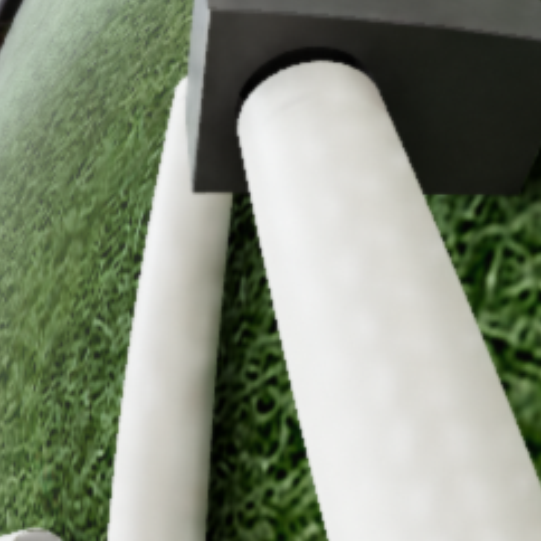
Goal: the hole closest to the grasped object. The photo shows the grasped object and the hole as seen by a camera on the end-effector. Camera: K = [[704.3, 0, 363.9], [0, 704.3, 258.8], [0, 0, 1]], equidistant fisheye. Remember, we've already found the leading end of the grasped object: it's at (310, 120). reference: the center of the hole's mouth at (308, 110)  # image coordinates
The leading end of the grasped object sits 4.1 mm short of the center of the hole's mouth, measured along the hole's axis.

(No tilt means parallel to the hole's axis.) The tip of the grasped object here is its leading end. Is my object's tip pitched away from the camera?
No.

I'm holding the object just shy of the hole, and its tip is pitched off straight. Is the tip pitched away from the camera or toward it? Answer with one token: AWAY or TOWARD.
TOWARD
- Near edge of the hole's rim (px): (289, 51)
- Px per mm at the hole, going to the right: 4.9
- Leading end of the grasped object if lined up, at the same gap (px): (312, 122)
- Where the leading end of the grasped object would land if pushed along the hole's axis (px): (307, 109)
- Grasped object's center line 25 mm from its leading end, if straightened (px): (336, 201)
